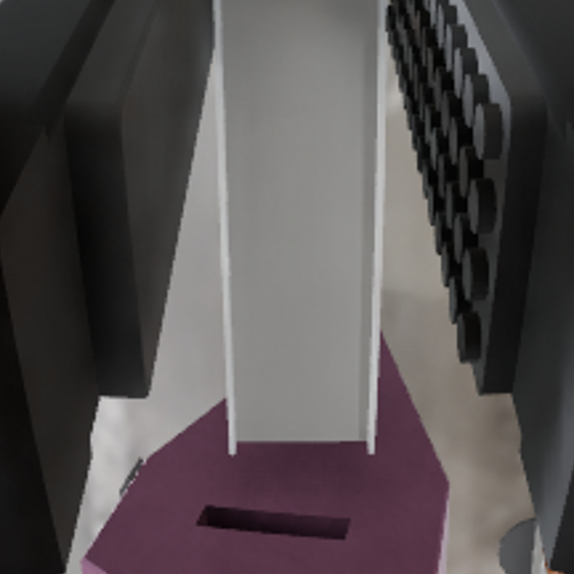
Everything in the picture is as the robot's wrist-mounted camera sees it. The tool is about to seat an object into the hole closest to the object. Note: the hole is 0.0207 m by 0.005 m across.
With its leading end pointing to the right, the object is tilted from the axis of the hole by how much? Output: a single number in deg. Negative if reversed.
-2

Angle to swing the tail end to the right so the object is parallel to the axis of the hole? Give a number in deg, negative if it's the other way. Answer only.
-2

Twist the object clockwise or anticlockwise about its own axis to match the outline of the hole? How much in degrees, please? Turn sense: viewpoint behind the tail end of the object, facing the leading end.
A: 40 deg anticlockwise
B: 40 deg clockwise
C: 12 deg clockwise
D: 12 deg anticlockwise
C

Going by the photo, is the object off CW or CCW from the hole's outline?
It's off 12° CCW.

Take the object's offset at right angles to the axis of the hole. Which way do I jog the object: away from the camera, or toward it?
toward

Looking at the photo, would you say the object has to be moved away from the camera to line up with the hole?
No

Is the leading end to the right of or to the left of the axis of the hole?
Right

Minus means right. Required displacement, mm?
4 mm

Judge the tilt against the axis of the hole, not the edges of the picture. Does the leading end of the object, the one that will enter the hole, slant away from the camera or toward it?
away

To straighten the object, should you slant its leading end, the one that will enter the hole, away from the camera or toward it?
toward

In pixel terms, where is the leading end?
(301, 446)

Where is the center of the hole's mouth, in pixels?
(273, 522)

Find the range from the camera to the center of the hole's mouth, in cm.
14.4 cm

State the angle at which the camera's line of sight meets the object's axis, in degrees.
52

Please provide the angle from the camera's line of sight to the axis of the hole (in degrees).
53

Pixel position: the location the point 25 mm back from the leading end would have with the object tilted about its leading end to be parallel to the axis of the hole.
(294, 281)

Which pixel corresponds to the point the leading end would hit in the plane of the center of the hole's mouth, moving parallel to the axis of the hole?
(304, 505)

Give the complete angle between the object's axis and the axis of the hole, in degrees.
6
